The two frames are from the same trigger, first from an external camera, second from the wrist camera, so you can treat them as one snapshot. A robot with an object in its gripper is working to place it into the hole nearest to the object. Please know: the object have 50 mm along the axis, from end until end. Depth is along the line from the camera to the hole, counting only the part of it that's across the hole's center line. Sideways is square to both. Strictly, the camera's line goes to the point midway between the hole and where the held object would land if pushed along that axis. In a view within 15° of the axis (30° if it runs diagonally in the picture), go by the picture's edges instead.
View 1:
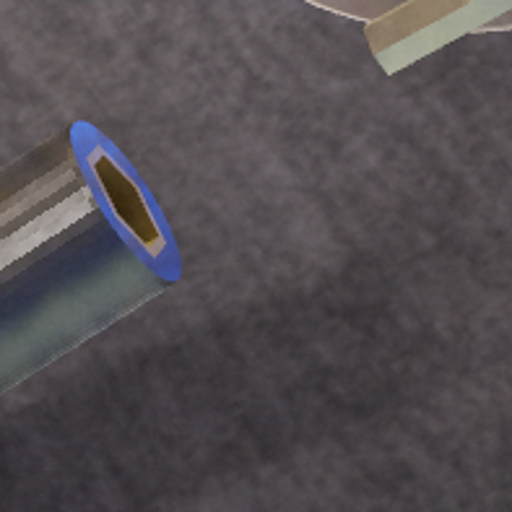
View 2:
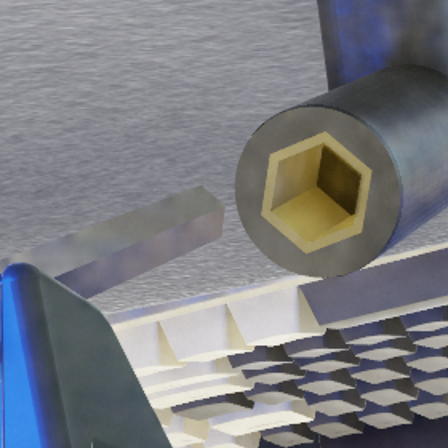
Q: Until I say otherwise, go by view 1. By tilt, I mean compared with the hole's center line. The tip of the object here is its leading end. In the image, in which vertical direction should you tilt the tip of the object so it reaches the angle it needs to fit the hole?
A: Down
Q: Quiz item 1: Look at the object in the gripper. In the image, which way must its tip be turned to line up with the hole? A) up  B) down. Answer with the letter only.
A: B
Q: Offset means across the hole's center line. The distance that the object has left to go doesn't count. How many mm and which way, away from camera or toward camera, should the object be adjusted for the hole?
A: 3.1 mm toward the camera.
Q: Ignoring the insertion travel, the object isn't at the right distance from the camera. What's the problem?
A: It's too far from the camera.
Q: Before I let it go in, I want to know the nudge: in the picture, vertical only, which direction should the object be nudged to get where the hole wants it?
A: Up
